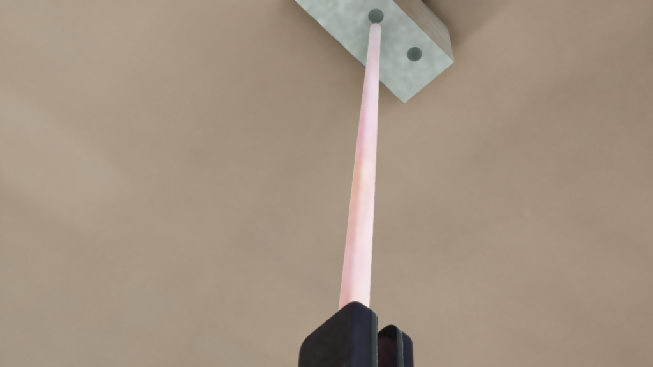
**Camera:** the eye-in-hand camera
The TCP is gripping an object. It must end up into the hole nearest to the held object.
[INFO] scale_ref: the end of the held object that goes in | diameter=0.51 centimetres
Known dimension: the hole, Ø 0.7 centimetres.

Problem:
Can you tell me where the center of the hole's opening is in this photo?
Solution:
(375, 16)
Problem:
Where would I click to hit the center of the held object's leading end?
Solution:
(375, 26)
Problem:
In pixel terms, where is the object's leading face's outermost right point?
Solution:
(380, 26)
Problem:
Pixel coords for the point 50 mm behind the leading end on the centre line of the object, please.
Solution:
(371, 78)
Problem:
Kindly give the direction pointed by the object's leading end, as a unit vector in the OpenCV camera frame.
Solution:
[0.09, -0.58, 0.81]
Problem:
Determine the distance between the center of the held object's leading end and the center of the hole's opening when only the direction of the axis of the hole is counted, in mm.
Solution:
1 mm
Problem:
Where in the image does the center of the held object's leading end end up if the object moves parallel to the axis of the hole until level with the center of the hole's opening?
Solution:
(375, 25)
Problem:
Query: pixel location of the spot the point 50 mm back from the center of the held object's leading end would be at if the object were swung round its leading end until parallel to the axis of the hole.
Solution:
(374, 75)
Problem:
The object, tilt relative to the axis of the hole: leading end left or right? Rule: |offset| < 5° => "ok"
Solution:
ok
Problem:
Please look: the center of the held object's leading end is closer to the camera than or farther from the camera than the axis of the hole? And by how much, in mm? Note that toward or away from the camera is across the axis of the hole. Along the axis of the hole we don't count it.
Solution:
farther, 4 mm
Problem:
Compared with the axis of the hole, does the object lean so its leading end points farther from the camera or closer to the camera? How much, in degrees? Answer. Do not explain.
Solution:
closer, 1°
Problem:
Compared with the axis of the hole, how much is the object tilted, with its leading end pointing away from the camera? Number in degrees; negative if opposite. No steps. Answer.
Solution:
-1
